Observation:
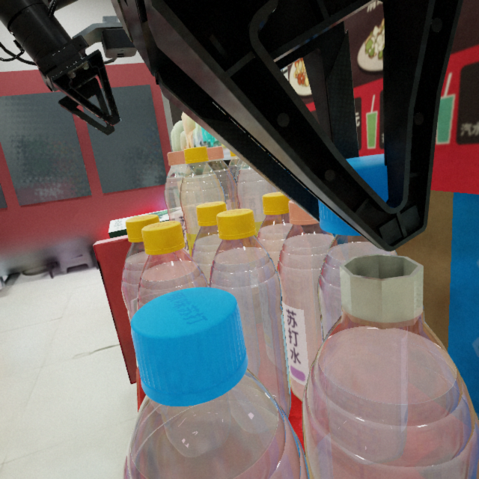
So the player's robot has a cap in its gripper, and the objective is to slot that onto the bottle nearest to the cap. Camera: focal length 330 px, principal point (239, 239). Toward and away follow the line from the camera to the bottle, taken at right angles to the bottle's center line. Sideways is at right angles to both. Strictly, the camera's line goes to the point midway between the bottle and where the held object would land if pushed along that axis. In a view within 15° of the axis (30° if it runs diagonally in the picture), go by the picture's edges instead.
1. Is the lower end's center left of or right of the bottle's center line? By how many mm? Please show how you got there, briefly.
Lower end at (368, 220), bottle at (379, 265)
Gap along the axis ≈ 15.5 mm
Pushed straight on, it lands at (370, 265)
Its miss has a component of 9.4 px left
Scale that way ≈ 3.21 px/mm
Offset = 9.4 / 3.21 = 2.9 mm
Answer: Left, 2.9 mm

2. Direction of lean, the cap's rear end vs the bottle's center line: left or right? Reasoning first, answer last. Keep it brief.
Lower end at (368, 220)
10 mm back along its center line: (366, 190)
If it were straight, that would be at (367, 190)
The difference has a component of 0.9 px left
At about 3.37 px/mm, that's 0.9 / 3.37 = 0.3 mm
Its rear end leans asin(0.3 / 10) = 2° that way, so its lower end points right
Answer: Left

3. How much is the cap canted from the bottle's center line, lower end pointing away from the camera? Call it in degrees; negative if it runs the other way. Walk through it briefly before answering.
Lower end at (368, 220)
10 mm back along its center line: (366, 190)
If it were straight, that would be at (367, 190)
The difference has a component of 0.2 px closer to the camera
At about 0.47 px/mm, that's 0.2 / 0.47 = 0.4 mm
Its rear end leans asin(0.4 / 10) = 2° that way, so its lower end points farther from the camera
Answer: 2

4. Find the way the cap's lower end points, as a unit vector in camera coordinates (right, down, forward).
[0.17, 0.95, 0.28]

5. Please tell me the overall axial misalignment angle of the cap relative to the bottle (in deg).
3°
